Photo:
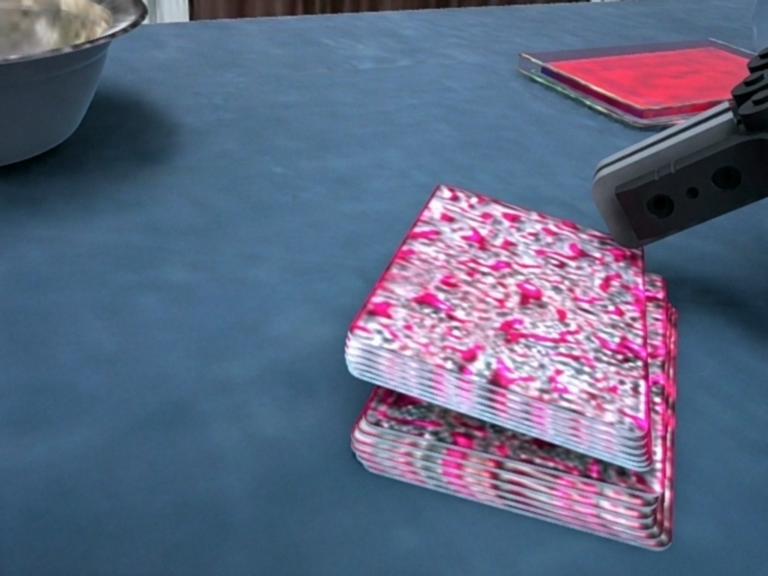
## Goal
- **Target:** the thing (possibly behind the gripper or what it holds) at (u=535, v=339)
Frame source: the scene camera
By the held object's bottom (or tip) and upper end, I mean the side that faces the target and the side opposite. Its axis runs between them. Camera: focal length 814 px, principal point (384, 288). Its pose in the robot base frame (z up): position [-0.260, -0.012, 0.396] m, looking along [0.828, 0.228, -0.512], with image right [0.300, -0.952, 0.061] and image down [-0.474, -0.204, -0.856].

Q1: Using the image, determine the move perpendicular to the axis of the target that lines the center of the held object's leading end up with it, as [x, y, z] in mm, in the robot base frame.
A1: [0.6, -4.9, 0.0]
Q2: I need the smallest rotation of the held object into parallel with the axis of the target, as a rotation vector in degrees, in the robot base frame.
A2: [-8, -3, 0]
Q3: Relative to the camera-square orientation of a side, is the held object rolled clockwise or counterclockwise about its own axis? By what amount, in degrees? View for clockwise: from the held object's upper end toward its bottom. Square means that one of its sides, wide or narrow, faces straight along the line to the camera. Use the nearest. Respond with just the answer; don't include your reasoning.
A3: Counterclockwise, 2.7 degrees
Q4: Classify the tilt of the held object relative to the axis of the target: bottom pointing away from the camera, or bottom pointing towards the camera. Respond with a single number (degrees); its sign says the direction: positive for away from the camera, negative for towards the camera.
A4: -2.2
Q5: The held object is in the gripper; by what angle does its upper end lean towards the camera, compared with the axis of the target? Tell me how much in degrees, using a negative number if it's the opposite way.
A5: -2.2
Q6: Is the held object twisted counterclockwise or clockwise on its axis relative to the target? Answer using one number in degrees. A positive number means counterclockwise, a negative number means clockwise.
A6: 2.4
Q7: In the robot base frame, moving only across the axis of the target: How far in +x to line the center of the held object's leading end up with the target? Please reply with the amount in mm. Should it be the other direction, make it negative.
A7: 0.6
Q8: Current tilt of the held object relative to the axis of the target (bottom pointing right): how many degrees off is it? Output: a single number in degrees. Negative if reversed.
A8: -7.9
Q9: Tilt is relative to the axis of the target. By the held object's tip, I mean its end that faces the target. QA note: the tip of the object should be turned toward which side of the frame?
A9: Right
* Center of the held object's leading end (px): (519, 309)
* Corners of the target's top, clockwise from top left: (455, 234), (669, 275), (664, 509), (349, 428)
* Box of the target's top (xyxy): [349, 234, 669, 509]
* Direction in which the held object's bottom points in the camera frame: [-0.20, 0.84, 0.50]
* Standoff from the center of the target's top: 7.5 mm
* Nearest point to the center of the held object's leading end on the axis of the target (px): (540, 312)
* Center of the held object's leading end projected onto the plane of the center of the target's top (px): (514, 336)
